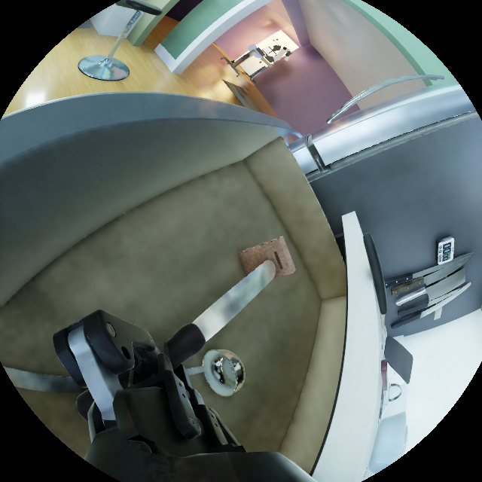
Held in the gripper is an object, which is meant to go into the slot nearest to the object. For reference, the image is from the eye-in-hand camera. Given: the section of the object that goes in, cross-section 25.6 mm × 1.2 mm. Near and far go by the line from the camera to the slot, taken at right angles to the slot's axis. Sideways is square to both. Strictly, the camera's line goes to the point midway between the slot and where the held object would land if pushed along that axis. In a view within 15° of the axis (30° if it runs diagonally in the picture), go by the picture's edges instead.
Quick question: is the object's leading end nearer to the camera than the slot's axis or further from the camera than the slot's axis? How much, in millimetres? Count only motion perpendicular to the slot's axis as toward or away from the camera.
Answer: 9.3 mm further
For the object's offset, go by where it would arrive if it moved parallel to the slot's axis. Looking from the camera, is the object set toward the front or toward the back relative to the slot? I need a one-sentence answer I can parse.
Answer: It is set toward the back.
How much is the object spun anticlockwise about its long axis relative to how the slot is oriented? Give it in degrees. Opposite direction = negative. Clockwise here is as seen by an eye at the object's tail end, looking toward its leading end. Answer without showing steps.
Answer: 0
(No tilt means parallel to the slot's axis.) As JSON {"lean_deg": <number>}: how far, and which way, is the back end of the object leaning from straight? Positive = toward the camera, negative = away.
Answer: {"lean_deg": -6}
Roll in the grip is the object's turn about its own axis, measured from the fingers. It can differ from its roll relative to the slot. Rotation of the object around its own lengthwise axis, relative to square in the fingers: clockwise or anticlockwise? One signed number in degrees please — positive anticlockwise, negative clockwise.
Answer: -3
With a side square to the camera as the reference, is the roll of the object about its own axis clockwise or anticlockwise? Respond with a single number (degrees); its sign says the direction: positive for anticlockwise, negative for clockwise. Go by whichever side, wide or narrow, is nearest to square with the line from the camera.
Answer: -24
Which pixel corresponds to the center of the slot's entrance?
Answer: (278, 260)
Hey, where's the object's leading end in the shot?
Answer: (274, 264)
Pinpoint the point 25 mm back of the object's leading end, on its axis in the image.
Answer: (266, 272)
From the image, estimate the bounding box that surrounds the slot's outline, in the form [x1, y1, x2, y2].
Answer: [274, 251, 283, 269]
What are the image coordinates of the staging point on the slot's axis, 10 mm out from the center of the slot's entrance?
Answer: (276, 263)
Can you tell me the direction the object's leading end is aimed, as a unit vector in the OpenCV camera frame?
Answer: [0.59, -0.33, 0.74]
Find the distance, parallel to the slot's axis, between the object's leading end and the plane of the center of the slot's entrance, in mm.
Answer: Unclear from this far: about 0 to 8 mm. A closer look would settle it.
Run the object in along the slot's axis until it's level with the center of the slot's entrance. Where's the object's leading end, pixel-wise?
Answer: (274, 264)
